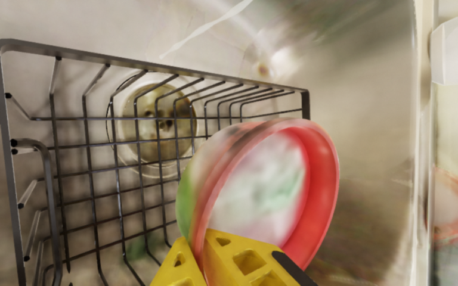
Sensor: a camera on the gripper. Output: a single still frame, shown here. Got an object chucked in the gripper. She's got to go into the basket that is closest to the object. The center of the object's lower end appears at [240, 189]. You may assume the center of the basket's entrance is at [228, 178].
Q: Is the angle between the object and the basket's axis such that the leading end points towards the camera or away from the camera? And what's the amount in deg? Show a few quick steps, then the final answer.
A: Leading end at [240, 189]
30 mm back along its center line: [270, 208]
If it were straight, that would be at [275, 197]
The difference has a component of 1.9 px towards the camera
At about 0.92 px/mm, that's 1.9 / 0.92 = 2.1 mm
Its rear end leans asin(2.1 / 30) = 4° that way, so its leading end points away from the camera
Final answer: Away, 4°
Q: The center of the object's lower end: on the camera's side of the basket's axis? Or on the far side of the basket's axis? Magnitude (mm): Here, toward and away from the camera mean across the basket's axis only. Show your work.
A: Leading end at [240, 189], basket at [228, 178]
Gap along the axis ≈ 25.6 mm
Pushed straight in, it lands at [217, 184]
Its miss has a component of 8.7 px towards the camera
Scale that way ≈ 0.89 px/mm
Offset = 8.7 / 0.89 = 9.8 mm
Final answer: Camera's side, 9.8 mm
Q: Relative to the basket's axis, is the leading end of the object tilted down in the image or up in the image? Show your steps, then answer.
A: Leading end at [240, 189]
30 mm back along its center line: [270, 208]
If it were straight, that would be at [275, 197]
The difference has a component of 11.9 px down in the image
At about 1.65 px/mm, that's 11.9 / 1.65 = 7.2 mm
Its rear end leans asin(7.2 / 30) = 14° that way, so its leading end points up in the image
Final answer: Up
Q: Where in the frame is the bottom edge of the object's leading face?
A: [217, 254]
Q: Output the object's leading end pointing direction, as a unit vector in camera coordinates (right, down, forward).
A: [-0.57, -0.22, 0.79]
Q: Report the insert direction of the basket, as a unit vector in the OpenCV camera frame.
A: [-0.69, -0.01, 0.73]
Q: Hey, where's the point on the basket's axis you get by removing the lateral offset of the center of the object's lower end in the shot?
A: [251, 182]
